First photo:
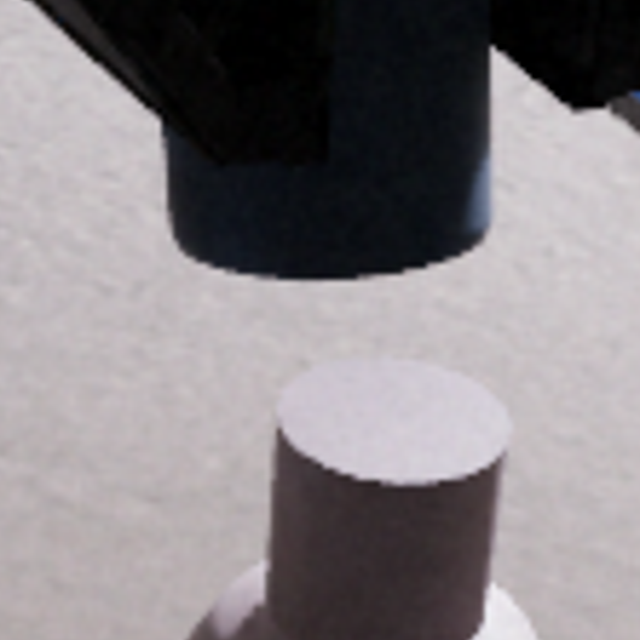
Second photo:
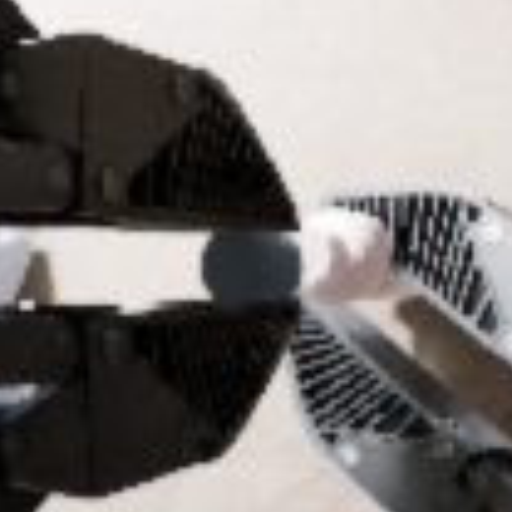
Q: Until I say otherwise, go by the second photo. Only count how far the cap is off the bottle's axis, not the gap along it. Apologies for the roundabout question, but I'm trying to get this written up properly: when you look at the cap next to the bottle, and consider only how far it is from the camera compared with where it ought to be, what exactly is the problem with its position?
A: It's too far from the camera

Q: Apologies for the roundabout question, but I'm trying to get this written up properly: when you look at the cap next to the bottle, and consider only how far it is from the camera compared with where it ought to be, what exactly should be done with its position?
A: Move it closer to the camera

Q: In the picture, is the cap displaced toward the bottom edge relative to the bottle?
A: Yes

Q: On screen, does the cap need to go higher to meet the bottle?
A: Yes

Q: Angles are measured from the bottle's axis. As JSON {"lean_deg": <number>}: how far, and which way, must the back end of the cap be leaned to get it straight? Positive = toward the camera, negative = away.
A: {"lean_deg": 14}

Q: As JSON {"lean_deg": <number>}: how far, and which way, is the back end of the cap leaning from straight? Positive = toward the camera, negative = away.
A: {"lean_deg": -14}

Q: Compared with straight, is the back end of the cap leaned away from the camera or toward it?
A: Away from the camera
